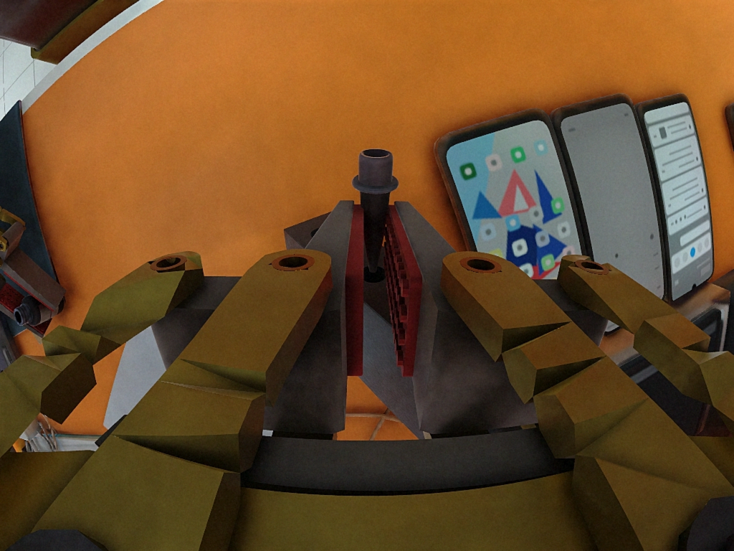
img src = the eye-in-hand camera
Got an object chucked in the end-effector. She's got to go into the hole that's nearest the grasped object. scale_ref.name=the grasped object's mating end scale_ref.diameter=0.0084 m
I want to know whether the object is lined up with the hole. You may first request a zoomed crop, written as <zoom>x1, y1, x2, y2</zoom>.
<zoom>290, 180, 450, 340</zoom>
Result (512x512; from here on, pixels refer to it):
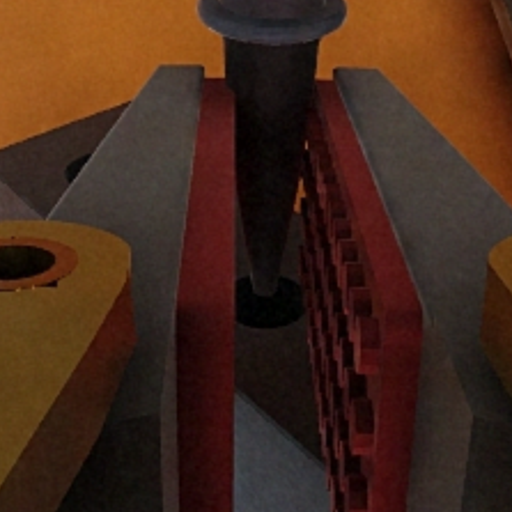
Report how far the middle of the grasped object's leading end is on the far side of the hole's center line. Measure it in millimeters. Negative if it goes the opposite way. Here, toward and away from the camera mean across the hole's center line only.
-5.5
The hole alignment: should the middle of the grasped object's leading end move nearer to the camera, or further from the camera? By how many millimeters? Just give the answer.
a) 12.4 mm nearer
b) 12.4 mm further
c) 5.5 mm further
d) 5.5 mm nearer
c
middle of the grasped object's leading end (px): (264, 292)
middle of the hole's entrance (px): (264, 300)
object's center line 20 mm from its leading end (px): (268, 128)
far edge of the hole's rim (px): (265, 273)
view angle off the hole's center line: 51.0°
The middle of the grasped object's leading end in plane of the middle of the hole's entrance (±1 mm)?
no
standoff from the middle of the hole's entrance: 5.6 mm
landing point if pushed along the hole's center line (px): (263, 331)
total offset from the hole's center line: 5.5 mm
